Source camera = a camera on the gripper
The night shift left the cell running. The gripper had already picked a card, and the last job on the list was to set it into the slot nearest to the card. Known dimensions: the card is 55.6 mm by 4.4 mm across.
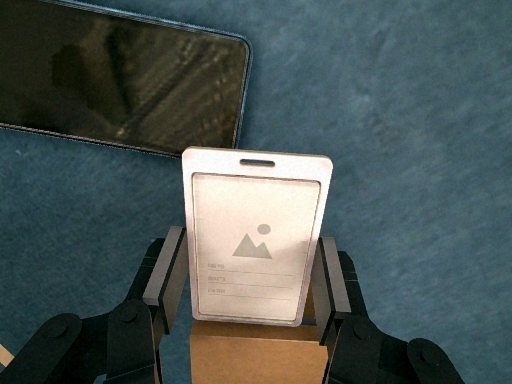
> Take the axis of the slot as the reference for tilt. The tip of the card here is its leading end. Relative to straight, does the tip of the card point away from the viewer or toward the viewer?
away

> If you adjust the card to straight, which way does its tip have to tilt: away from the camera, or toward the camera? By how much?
Toward the camera, 9 degrees

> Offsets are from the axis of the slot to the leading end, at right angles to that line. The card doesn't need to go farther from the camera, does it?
Yes, it does.

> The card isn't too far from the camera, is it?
No, it isn't.

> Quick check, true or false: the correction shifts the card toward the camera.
False

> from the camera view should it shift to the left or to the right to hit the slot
to the right

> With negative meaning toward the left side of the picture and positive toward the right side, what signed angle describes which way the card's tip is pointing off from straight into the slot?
-2°

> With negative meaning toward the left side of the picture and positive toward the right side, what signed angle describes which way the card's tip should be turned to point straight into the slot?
+2°
